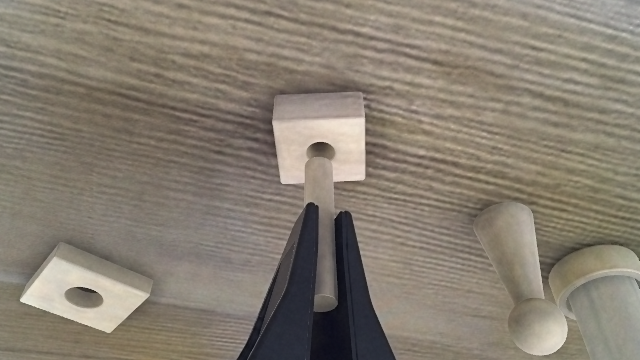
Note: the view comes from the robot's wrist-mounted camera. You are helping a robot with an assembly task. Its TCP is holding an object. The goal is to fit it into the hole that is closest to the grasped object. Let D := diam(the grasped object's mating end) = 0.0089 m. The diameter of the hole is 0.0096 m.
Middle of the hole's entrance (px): (320, 153)
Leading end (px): (318, 165)
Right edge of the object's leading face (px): (332, 165)
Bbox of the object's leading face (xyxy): [304, 155, 332, 174]
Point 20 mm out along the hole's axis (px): (320, 195)
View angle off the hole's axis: 41 degrees
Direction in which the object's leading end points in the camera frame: [-0.02, -0.75, 0.66]
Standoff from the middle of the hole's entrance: 1.35 cm
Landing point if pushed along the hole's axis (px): (318, 138)
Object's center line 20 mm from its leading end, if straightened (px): (318, 211)
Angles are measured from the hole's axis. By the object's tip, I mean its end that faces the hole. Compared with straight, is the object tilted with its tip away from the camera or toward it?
It's tilted with its tip toward the camera.
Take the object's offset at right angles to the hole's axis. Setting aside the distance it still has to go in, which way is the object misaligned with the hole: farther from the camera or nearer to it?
Nearer
